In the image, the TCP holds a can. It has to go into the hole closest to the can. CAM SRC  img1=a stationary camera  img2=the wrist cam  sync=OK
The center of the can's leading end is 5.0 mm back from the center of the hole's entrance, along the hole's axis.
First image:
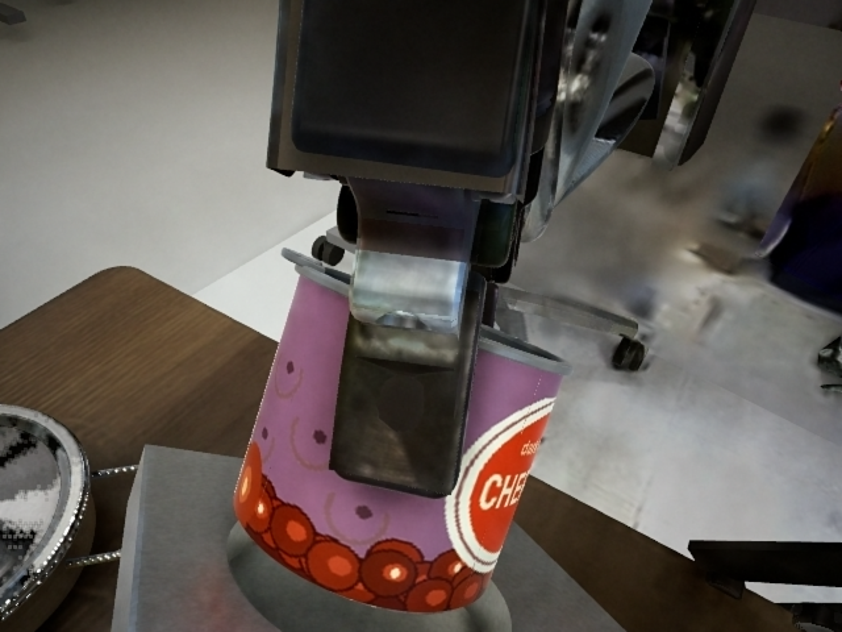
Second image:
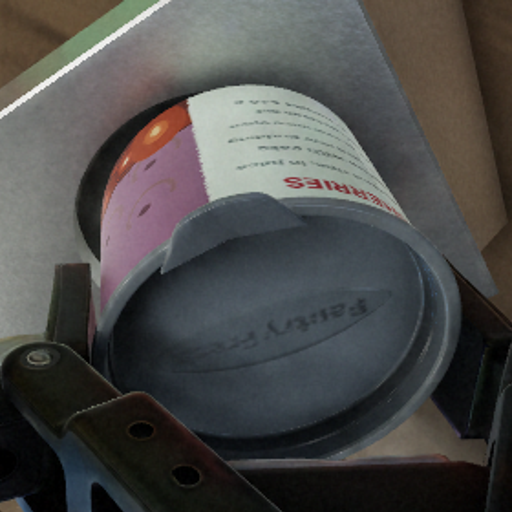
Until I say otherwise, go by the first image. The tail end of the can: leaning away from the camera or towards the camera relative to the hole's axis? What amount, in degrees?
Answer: 1 deg away
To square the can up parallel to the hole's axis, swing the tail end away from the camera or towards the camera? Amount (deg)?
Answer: 1 deg towards
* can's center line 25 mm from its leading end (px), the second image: [251, 274]
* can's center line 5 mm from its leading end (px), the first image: [368, 510]
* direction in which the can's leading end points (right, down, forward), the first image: [-0.35, 0.93, 0.06]
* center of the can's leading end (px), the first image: [360, 530]
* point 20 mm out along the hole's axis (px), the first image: [400, 487]
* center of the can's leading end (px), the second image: [233, 210]
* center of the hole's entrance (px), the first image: [372, 569]
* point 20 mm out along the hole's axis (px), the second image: [217, 268]
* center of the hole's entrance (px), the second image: [208, 222]
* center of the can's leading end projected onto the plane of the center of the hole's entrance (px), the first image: [354, 550]
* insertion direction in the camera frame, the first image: [-0.31, 0.95, 0.08]
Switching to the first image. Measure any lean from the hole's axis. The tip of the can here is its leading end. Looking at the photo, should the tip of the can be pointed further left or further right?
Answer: It should be pointed further right.
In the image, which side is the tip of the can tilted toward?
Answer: Left
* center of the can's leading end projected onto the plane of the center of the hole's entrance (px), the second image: [231, 199]
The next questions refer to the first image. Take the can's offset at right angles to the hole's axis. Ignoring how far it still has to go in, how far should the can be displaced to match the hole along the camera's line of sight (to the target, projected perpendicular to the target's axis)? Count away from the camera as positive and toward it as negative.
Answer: -5.7 mm
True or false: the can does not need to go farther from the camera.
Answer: True
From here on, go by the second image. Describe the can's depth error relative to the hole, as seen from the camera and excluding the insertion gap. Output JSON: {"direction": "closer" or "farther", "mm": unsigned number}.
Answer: {"direction": "closer", "mm": 4.5}
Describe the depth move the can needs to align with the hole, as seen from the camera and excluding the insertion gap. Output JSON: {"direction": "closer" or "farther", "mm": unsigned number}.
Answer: {"direction": "farther", "mm": 4.5}
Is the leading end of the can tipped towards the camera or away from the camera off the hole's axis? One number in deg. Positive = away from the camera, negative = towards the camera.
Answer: -3
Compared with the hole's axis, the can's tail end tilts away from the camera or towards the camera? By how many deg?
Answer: 3 deg away
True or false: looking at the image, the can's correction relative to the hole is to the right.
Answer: False
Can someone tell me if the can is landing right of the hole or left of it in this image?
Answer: It's landing right of it.
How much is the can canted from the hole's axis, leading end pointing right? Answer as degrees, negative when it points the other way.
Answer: -1
